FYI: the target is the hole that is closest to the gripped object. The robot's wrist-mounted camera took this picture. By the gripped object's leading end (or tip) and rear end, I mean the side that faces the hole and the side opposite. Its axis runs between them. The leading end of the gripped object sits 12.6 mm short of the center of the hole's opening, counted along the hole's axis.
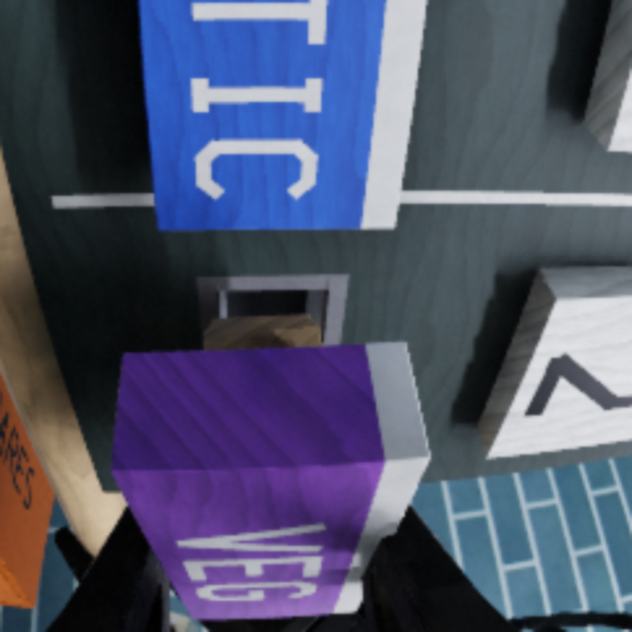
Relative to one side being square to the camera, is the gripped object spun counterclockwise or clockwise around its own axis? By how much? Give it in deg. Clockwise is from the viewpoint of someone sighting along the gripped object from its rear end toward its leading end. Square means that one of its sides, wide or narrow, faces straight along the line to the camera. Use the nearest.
0.5 degrees clockwise

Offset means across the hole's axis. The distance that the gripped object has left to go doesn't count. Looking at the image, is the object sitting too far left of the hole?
Yes

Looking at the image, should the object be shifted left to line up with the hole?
No

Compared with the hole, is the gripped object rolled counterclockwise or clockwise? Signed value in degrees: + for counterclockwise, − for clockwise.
1.8

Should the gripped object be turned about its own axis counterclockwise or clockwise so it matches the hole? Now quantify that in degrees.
1.8 degrees clockwise

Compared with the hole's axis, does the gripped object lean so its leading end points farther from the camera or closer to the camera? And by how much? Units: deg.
6.9 degrees closer

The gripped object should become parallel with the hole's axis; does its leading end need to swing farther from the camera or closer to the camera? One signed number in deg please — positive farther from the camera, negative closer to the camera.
6.9

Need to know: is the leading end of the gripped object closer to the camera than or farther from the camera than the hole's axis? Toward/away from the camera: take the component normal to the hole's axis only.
closer

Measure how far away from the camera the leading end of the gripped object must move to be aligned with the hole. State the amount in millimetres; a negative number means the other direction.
11
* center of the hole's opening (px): (271, 366)
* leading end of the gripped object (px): (263, 379)
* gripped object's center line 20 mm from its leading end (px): (268, 478)
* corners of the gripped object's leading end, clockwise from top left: (210, 315), (311, 311), (304, 428), (225, 431)
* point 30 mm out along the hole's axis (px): (278, 490)
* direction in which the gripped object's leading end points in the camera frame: [-0.06, -0.71, 0.71]
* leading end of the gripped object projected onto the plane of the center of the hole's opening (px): (261, 330)
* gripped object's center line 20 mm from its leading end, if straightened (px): (268, 471)
